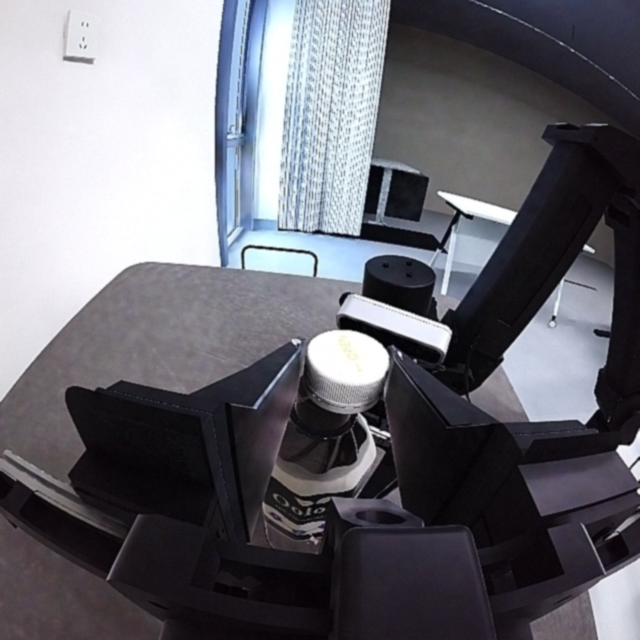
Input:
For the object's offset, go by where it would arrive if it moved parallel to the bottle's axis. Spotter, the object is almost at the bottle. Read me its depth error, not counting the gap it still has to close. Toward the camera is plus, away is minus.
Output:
+5.2 mm
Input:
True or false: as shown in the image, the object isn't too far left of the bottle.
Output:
True
